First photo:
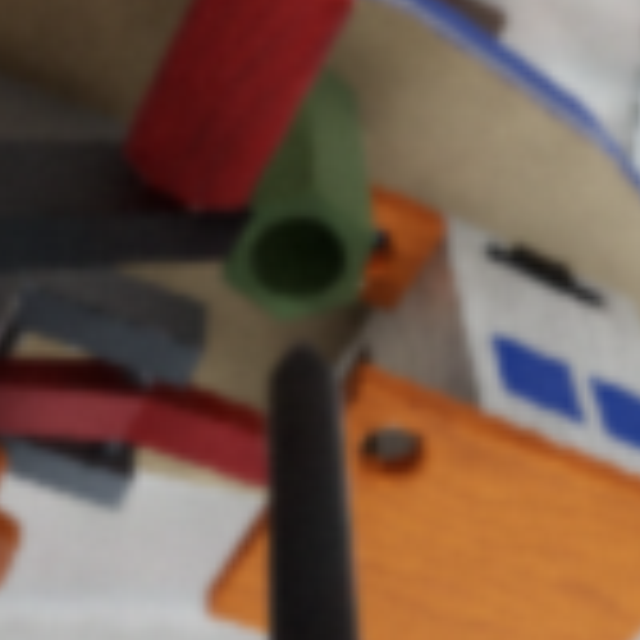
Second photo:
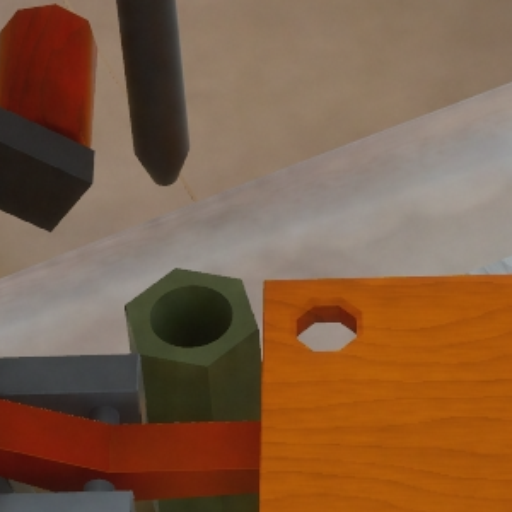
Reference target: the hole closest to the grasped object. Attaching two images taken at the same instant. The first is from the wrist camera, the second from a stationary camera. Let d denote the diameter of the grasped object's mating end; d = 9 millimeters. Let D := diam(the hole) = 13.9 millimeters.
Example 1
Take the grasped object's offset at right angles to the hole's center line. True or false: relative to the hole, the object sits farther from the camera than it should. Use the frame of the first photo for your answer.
False
